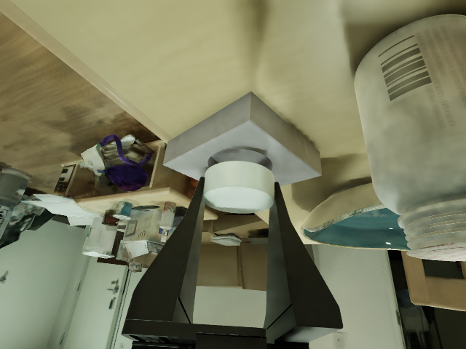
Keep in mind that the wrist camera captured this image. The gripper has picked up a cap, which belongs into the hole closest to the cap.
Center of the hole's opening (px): (239, 166)
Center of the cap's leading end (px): (239, 177)
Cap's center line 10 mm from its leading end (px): (238, 192)
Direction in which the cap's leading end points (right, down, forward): [0.06, -0.89, 0.45]
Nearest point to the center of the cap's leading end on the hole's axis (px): (238, 185)
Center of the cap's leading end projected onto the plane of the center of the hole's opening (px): (240, 156)
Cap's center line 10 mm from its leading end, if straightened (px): (238, 192)
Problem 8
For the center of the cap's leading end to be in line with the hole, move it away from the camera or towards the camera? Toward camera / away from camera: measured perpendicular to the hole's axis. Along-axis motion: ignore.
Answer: Away
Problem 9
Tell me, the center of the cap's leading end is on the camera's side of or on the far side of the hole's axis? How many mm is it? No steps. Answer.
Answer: 13 mm to the camera's side
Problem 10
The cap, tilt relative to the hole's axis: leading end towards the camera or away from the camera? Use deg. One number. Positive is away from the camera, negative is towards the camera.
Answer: 1
